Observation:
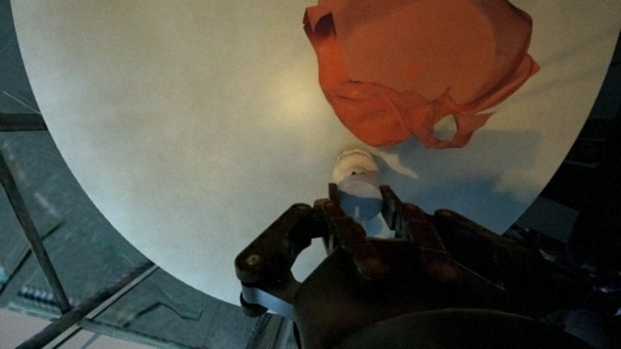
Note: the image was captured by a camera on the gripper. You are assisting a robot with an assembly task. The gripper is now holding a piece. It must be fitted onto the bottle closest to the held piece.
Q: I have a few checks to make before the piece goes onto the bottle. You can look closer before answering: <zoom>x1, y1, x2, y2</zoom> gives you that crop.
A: <zoom>320, 150, 420, 250</zoom>
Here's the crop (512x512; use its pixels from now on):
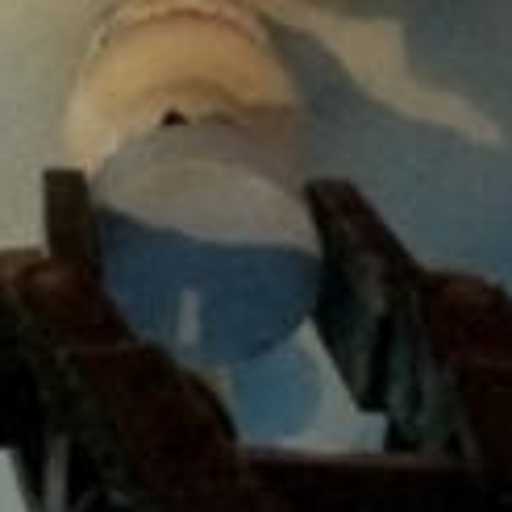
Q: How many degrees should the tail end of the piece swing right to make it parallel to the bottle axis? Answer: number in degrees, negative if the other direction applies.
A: -1
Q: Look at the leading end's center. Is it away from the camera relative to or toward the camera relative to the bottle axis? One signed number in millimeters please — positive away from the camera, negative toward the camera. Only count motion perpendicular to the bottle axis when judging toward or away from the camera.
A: -2.4
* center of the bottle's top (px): [186, 175]
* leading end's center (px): [191, 224]
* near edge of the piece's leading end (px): [182, 123]
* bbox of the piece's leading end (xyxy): [79, 123, 308, 316]
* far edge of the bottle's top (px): [192, 244]
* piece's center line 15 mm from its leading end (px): [197, 270]
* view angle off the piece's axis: 30 degrees
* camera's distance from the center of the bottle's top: 21.0 cm
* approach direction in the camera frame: [0.20, -0.28, 0.94]
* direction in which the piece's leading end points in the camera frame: [0.16, -0.41, 0.90]
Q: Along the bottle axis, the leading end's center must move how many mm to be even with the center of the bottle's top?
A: Unclear from this far: probably 21 to 43 mm. A closer look would settle it.
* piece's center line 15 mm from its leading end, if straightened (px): [194, 258]
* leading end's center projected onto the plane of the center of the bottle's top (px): [185, 164]
